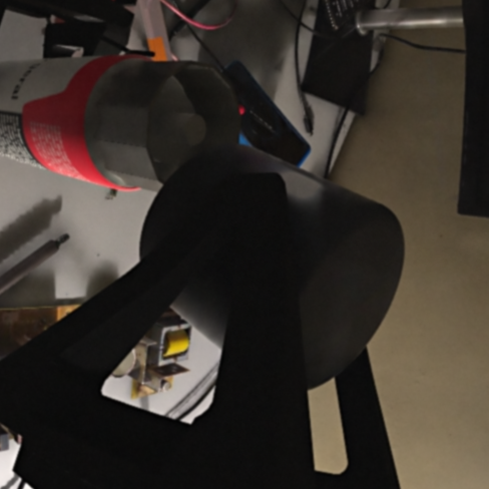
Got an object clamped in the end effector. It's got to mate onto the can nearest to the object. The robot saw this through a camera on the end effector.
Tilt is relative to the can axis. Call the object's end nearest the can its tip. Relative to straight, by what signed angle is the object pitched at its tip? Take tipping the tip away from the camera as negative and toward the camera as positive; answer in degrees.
-7°

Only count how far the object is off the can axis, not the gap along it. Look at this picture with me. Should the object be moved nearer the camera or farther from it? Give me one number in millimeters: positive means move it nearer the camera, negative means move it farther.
-8 mm

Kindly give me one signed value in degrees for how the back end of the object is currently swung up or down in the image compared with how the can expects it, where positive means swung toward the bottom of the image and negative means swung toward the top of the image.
+13°

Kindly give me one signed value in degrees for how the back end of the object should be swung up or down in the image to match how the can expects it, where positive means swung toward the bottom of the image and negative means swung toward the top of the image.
-13°

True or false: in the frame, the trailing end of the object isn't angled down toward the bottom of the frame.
False

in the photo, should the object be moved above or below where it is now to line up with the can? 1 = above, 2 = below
1

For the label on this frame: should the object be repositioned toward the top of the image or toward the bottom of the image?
Top
